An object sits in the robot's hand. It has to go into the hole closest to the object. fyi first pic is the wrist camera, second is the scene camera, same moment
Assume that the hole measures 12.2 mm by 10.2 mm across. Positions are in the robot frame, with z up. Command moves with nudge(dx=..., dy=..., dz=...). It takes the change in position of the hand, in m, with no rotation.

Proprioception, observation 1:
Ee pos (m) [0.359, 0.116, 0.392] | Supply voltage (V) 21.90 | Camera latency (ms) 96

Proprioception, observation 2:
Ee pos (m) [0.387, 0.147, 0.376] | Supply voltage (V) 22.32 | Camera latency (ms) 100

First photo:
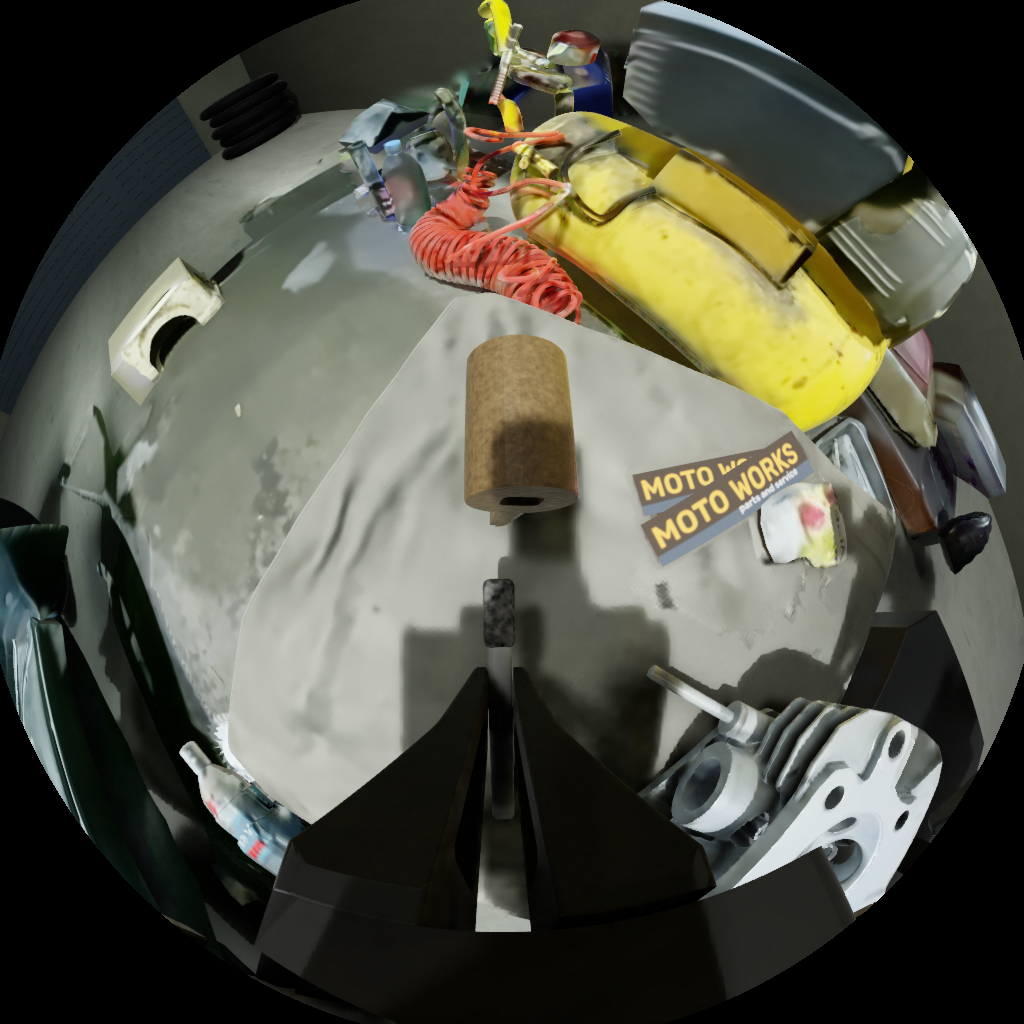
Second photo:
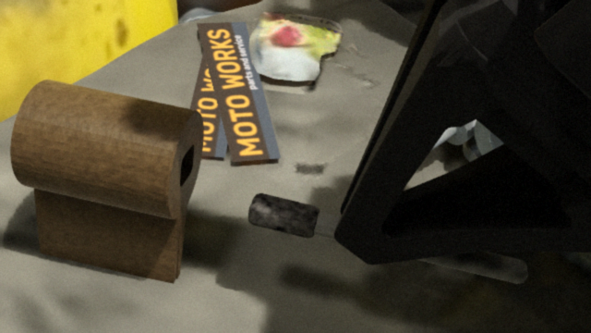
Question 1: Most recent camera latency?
100 ms

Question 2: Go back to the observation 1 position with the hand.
nudge(dx=-0.028, dy=-0.031, dz=0.016)

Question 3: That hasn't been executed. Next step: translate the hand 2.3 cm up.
nudge(dx=0.000, dy=0.000, dz=0.023)
